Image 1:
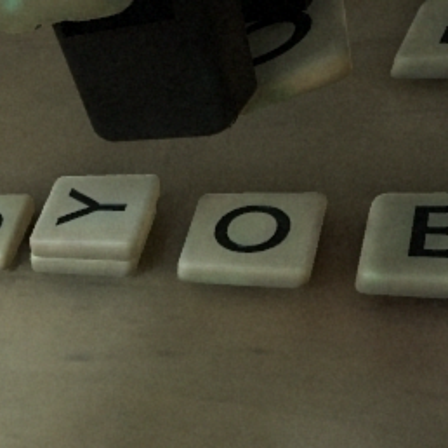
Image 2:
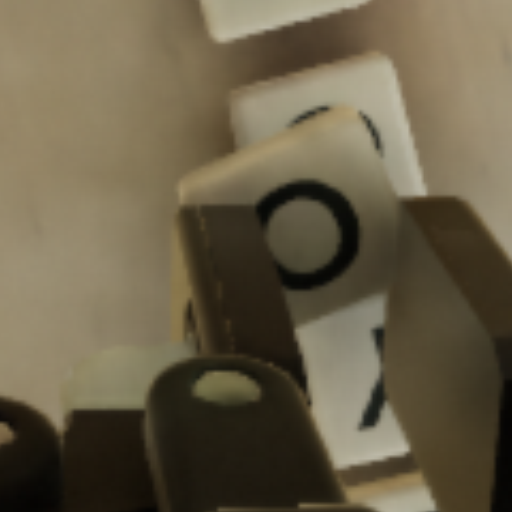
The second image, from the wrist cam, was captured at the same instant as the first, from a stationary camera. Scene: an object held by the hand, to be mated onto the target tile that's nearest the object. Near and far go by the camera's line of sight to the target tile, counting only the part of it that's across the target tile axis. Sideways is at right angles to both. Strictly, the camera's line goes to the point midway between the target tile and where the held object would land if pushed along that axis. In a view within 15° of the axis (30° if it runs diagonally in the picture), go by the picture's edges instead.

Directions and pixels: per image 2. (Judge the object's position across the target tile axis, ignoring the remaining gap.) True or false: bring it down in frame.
False

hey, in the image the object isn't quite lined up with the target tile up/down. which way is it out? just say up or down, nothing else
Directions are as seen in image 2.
down

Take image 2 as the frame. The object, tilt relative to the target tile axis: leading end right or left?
Left

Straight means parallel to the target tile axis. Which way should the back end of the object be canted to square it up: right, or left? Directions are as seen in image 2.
It should be canted left.

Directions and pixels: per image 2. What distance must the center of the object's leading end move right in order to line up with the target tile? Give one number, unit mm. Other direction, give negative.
5.7

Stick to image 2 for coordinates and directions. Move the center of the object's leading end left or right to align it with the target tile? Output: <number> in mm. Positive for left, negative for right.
-5.7

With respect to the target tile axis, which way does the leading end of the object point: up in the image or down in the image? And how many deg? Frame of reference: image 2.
Up, 14 deg

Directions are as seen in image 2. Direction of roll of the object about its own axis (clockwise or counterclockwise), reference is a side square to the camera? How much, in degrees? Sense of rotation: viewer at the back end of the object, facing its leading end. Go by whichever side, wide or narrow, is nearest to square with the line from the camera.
Clockwise, 3 deg

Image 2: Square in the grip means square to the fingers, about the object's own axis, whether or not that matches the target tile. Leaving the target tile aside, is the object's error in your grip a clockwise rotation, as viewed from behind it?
No

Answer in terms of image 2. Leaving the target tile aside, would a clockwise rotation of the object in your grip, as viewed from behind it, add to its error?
No

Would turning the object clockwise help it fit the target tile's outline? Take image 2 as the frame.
Yes.

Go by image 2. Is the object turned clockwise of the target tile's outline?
No.
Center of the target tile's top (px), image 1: (251, 227)
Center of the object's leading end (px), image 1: (266, 68)
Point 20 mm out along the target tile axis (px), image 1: (266, 125)
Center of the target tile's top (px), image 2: (328, 153)
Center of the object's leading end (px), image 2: (297, 217)
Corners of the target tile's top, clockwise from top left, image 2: (224, 95), (390, 50), (432, 212), (267, 255)
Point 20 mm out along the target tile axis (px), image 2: (349, 178)
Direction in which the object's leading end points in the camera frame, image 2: [-0.02, -0.38, 0.93]
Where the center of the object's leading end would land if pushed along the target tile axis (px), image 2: (276, 181)
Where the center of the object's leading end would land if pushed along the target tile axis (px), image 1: (248, 202)
